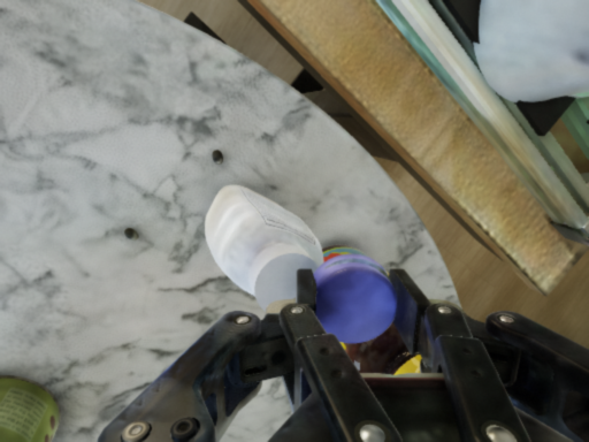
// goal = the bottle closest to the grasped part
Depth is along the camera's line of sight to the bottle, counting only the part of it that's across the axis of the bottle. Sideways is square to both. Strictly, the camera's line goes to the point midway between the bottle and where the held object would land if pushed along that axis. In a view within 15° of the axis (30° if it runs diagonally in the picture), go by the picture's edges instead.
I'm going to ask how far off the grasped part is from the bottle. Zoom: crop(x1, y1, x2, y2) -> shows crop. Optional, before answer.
crop(200, 160, 440, 400)
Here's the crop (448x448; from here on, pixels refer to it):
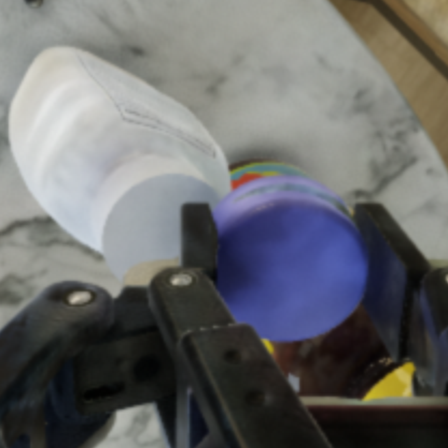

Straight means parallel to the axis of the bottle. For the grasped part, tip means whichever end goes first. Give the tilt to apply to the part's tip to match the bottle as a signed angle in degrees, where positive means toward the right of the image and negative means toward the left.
-16°

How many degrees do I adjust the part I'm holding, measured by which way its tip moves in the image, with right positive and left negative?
-16°

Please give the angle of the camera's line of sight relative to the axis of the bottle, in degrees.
31°

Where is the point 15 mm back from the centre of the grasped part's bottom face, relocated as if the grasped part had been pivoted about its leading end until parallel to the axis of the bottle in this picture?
(305, 272)

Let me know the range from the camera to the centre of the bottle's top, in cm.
17.8 cm

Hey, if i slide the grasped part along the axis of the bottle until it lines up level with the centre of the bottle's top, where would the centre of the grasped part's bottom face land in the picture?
(257, 219)

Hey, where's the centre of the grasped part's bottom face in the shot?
(279, 243)

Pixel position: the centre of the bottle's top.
(167, 235)

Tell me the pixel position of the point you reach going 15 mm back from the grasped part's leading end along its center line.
(289, 279)
